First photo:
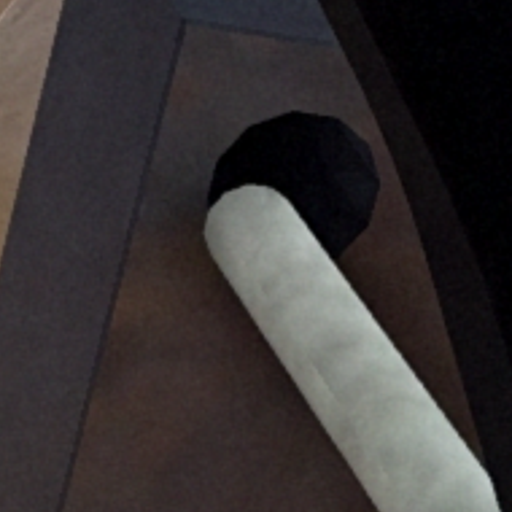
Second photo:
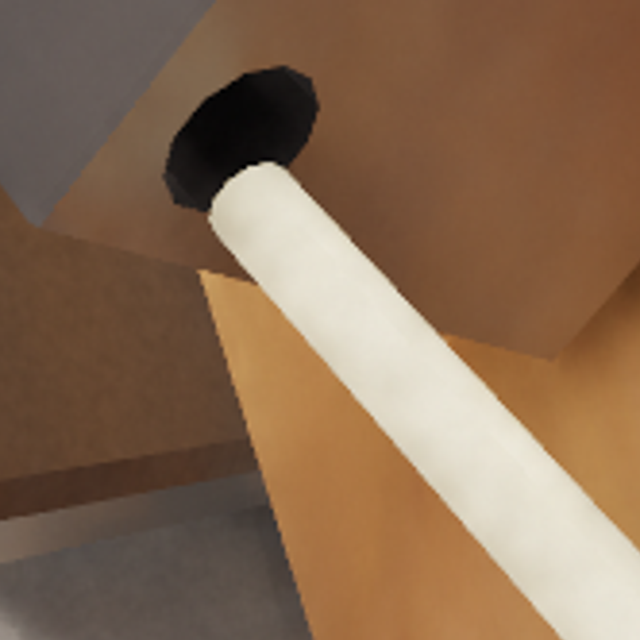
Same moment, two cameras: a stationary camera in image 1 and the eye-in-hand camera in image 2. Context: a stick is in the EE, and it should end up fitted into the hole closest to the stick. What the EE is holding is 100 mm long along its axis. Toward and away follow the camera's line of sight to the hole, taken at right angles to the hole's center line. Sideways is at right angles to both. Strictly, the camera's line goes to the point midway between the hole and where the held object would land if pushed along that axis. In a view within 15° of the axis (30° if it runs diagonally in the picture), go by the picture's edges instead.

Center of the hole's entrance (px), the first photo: [294, 192]
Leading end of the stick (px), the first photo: [249, 227]
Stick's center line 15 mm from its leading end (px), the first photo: [332, 347]
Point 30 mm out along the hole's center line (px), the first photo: [468, 450]
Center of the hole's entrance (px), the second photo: [243, 140]
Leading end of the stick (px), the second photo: [248, 199]
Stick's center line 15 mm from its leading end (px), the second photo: [426, 398]
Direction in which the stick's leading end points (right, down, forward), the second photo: [-0.60, -0.59, 0.54]
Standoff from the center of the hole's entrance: 1 mm
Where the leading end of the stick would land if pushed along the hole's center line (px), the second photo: [234, 183]
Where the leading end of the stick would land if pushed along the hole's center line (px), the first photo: [242, 216]
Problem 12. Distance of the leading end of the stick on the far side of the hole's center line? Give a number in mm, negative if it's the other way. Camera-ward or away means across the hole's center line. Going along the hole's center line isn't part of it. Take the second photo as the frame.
2
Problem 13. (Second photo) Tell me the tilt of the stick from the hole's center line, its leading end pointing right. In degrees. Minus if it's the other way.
-1
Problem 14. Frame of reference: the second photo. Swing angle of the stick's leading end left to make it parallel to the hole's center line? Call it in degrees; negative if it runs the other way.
-1
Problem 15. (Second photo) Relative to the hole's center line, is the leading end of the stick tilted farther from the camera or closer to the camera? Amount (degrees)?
1° farther
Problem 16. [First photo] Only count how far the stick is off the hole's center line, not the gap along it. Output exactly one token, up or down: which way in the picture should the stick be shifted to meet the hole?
up
